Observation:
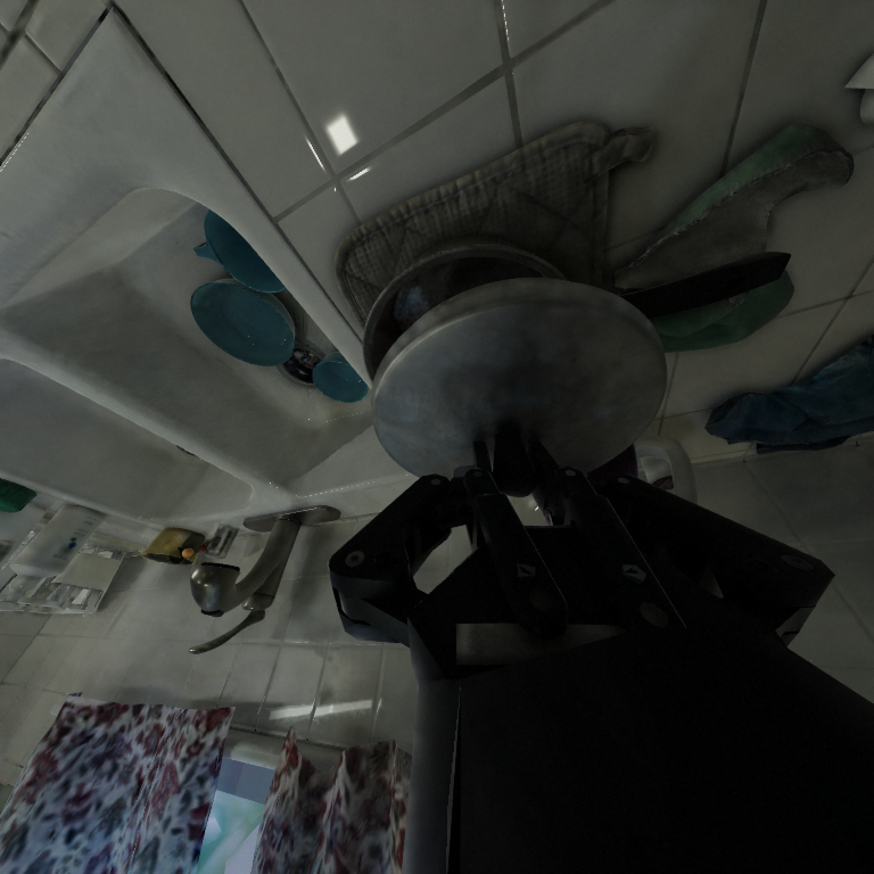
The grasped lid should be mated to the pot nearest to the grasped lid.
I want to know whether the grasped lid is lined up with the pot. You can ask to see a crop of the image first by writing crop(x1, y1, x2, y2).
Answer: crop(250, 50, 780, 580)
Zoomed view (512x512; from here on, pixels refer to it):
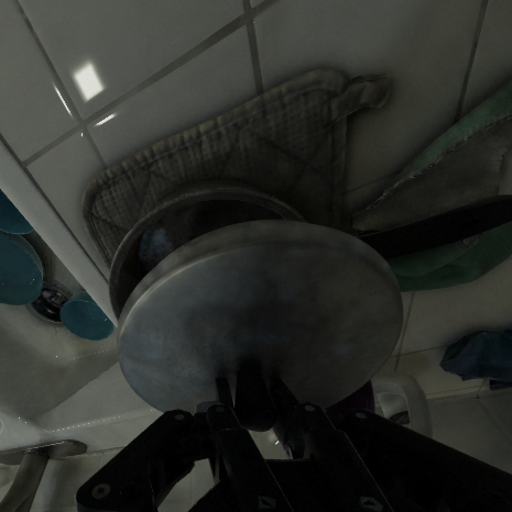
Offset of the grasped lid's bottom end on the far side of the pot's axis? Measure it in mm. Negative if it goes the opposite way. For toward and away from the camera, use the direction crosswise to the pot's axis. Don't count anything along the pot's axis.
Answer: -9.4
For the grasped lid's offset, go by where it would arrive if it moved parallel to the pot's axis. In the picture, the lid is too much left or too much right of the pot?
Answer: Too much right
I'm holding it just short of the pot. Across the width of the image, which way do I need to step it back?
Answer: To the left.
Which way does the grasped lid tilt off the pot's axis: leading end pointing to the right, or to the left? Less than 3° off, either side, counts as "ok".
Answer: ok
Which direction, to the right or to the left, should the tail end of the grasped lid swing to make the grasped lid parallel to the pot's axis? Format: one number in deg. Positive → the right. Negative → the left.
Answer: -1.2
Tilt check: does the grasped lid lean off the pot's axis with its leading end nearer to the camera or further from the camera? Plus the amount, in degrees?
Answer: nearer, 0.6°
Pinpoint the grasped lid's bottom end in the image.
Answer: (244, 340)
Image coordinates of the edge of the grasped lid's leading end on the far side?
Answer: (246, 401)
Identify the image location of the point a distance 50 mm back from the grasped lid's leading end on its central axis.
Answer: (255, 407)
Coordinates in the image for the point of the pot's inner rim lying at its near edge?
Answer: (200, 198)
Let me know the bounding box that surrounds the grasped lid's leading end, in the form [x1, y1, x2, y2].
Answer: [128, 219, 377, 401]
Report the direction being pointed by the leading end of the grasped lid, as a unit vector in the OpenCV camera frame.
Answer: [0.02, -0.79, 0.61]
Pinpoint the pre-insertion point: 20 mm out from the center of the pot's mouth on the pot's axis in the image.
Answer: (216, 322)
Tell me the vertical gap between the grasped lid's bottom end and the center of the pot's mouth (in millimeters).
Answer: 51.3 mm
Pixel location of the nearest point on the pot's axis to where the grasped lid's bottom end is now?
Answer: (217, 353)
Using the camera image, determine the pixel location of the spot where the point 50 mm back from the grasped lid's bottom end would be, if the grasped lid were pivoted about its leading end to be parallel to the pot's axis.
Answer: (253, 407)
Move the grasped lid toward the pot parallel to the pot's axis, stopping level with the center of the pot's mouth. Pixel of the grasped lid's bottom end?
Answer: (237, 292)
